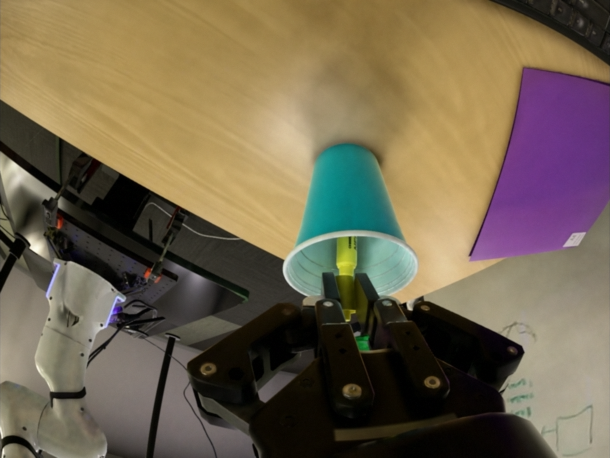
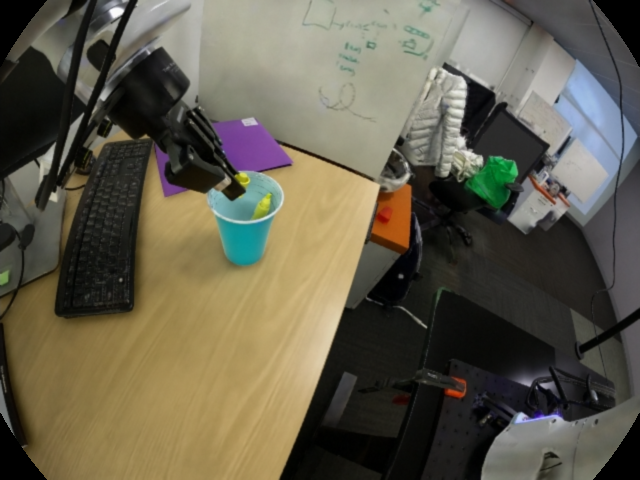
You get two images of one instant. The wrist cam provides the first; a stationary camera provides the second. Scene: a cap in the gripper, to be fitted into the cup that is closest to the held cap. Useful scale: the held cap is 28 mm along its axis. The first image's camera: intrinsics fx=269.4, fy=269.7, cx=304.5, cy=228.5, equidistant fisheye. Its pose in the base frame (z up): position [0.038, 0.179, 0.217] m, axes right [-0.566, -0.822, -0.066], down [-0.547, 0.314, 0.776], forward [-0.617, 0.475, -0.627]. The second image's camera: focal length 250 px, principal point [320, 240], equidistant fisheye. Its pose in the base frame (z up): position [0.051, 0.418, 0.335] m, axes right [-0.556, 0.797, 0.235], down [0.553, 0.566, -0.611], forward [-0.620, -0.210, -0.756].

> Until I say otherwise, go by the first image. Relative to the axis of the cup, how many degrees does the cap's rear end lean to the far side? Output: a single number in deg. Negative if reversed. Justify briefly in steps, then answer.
If it were straight, the cap would be seen about 61° from end-on
It's seen about 75° from end-on
Its rear end leans 75 - 61 = 14° to the far side, so its leading end points to the near side
Final answer: +14
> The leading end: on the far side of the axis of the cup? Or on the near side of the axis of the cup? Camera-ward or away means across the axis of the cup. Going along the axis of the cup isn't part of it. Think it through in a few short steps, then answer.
The first image: leading end at [342, 278], cup at [351, 276]
The second image: leading end at [237, 193], cup at [245, 193]
Let g be the gap along the axis, d the offset away from the first image's camera, and s the offset to the right in the first image
s ≈ -6.0 mm
In the first image it looks 0.8 mm out along the axis: 0.87 g + 0.48 d + 0.01 s = 0.8
In the second image it looks -9.2 mm across the axis (right is positive): 0.95 d - 0.31 s = -9.2
Solving: g = 7.4 mm, d = -11.6 mm
Final answer: near side
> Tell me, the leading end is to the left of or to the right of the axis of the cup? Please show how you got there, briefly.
Leading end at [342, 278], cup at [351, 276]
Gap along the axis ≈ 7.4 mm
Pushed straight in, it lands at [342, 268]
Its miss has a component of 8.8 px left
Scale that way ≈ 1.46 px/mm
Offset = 8.8 / 1.46 = 6.0 mm
Final answer: left
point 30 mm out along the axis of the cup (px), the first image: [352, 316]
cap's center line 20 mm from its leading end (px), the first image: [343, 308]
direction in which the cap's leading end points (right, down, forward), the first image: [0.02, -0.90, 0.43]
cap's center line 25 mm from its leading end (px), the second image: [242, 176]
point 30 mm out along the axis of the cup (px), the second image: [246, 174]
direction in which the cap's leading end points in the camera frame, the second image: [-0.42, 0.66, 0.62]
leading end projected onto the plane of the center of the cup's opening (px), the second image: [237, 198]
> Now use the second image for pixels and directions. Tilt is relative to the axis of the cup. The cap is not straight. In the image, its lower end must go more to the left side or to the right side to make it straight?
right
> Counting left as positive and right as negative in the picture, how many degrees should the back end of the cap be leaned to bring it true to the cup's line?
13°
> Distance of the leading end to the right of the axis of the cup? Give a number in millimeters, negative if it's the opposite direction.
-9.4
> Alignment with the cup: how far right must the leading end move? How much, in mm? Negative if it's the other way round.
+9.4
